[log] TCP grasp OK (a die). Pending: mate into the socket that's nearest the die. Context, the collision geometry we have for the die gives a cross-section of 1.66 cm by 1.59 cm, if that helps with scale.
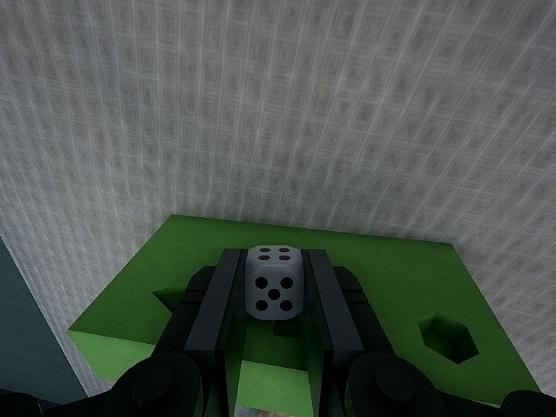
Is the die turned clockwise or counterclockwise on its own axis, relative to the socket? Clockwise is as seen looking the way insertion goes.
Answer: counterclockwise
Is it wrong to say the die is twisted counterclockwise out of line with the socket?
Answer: No
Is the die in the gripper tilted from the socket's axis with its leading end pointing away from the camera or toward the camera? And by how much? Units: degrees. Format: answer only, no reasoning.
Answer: toward, 19.8 degrees
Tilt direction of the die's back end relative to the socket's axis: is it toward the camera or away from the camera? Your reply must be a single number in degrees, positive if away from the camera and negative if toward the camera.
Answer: 19.8
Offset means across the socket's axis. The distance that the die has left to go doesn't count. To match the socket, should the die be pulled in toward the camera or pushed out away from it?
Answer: Pushed out
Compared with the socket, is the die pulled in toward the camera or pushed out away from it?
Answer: Pulled in
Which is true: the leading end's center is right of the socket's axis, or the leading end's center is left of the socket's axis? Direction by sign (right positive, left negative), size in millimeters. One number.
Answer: -9
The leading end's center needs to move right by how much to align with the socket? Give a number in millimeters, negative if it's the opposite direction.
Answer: 9
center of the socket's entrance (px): [301, 314]
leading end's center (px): [274, 304]
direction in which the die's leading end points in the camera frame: [-0.01, 0.98, 0.22]
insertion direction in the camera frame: [-0.01, 0.84, 0.54]
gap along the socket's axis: 4 mm
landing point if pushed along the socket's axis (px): [274, 314]
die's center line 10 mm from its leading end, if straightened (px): [274, 282]
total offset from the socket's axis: 9 mm
